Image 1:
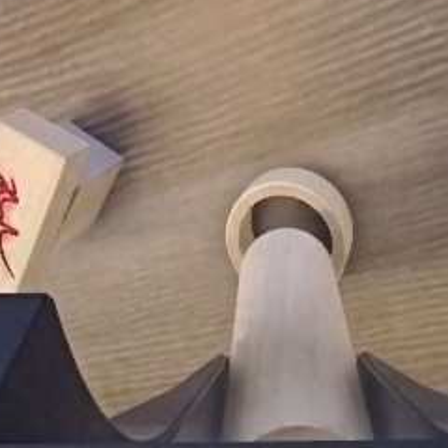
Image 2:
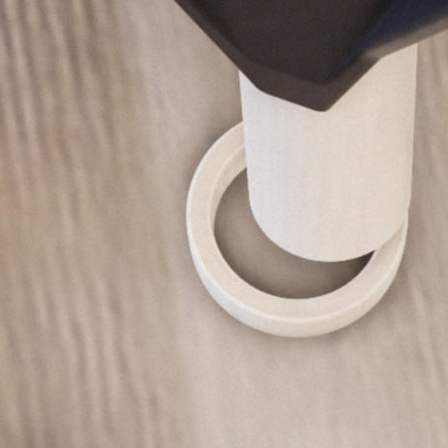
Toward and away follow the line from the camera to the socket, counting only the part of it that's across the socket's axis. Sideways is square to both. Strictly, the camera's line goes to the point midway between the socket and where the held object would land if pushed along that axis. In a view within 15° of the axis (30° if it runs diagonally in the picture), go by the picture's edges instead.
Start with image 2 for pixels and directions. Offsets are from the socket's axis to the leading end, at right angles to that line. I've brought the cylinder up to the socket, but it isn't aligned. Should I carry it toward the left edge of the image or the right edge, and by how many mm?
The left edge, 6 mm
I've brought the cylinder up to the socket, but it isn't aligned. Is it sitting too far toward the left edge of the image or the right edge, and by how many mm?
The right edge, 6 mm
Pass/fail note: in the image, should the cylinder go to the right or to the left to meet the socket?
To the left
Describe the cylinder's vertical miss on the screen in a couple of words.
Too far up
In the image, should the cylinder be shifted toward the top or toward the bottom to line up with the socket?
Toward the bottom
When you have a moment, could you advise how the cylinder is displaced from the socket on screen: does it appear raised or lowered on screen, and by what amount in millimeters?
Raised, 2 mm
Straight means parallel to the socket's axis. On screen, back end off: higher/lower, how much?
Higher, 16°
